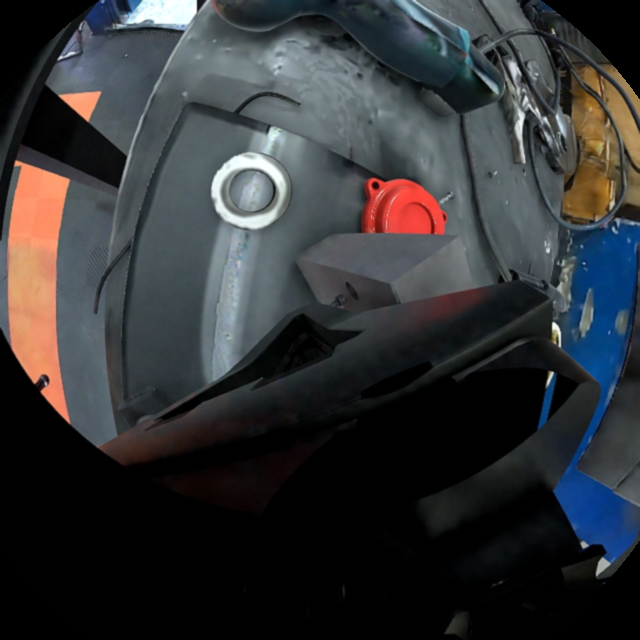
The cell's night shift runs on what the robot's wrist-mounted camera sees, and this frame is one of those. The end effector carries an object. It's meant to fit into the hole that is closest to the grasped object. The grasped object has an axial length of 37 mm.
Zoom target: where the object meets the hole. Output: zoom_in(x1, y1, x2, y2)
zoom_in(290, 230, 390, 330)
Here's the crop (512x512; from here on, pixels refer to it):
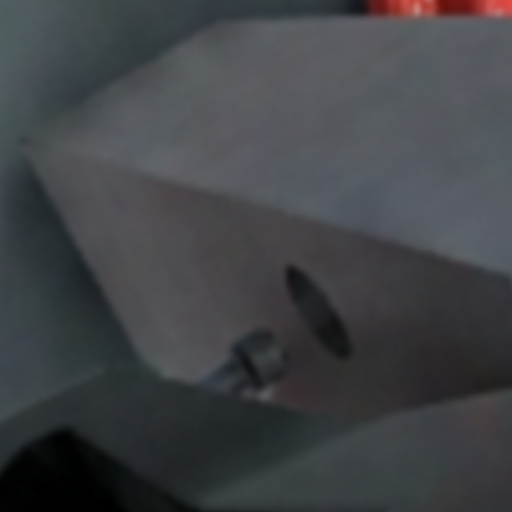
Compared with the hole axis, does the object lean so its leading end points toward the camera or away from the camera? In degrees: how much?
Toward, 0.3°
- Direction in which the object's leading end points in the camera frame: [0.83, -0.54, 0.13]
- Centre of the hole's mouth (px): (318, 313)
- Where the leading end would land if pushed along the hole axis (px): (295, 336)
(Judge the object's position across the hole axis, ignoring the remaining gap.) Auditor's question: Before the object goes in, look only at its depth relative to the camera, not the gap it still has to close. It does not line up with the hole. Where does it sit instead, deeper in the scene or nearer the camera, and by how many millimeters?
Deeper in the scene, 8 mm
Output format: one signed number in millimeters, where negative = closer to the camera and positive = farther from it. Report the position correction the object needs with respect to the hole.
-8
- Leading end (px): (276, 349)
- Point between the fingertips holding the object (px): (93, 471)
